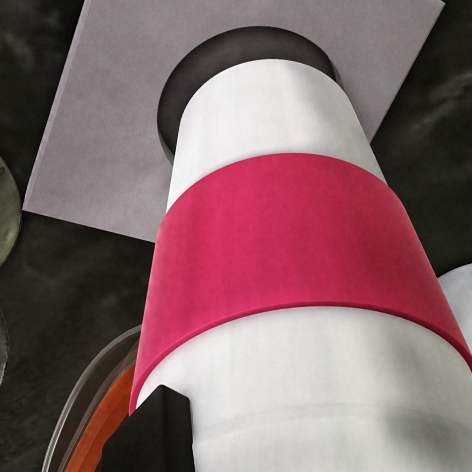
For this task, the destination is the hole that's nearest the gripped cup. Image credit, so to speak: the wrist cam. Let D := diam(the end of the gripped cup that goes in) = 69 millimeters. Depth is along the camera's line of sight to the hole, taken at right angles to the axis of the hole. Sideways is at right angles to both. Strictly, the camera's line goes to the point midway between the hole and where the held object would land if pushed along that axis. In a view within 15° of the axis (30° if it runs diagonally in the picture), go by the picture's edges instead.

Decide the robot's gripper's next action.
Tilt the gripped cup's rear end 8 degrees to the right and 6 degrees nearer to the camera, pivoting on its leading end. Move the gripped cup 2.9 mm to the left and 5.0 mm nearer to the camera. Then push it straight in.
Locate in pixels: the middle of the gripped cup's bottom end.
(266, 134)
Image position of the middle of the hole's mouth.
(252, 118)
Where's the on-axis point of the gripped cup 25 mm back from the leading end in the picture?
(272, 175)
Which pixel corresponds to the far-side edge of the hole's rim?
(281, 192)
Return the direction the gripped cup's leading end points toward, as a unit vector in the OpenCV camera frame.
[-0.01, -0.60, 0.80]
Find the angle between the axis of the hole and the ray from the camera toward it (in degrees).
28
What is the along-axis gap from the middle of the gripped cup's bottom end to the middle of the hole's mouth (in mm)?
7.1
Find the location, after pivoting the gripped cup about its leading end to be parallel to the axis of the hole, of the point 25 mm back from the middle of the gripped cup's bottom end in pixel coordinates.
(279, 166)
